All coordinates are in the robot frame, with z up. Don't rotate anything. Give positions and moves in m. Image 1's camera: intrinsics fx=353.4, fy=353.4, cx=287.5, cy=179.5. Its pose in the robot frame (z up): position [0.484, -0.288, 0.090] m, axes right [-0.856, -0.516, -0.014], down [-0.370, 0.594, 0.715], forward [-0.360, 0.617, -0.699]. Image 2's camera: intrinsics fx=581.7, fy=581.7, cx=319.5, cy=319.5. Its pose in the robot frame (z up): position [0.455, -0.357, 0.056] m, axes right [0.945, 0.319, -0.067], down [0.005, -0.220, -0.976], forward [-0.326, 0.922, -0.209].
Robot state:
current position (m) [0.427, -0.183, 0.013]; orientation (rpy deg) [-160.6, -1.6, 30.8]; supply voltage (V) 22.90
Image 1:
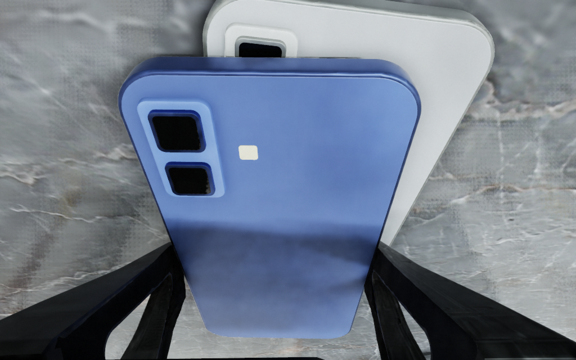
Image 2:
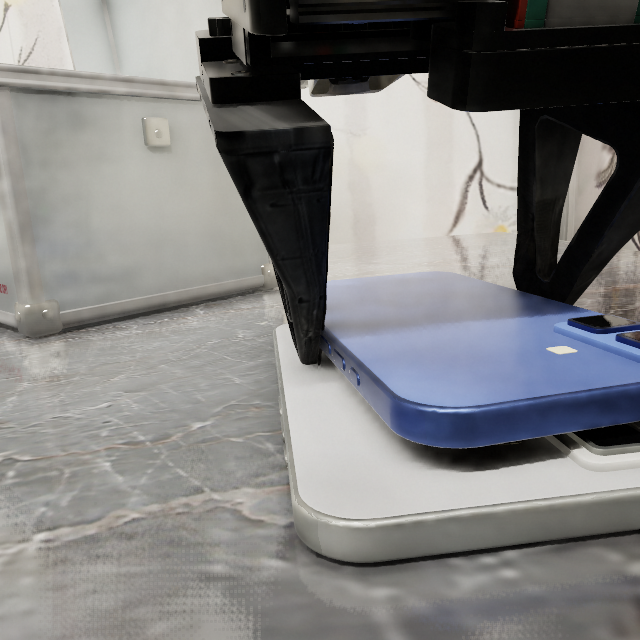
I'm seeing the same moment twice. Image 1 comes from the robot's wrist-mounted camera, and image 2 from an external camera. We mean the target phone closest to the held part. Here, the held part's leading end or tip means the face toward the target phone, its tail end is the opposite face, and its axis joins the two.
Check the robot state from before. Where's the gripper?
[0.427, -0.183, 0.013]

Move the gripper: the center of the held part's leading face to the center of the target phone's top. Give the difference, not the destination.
[-0.006, -0.014, -0.006]
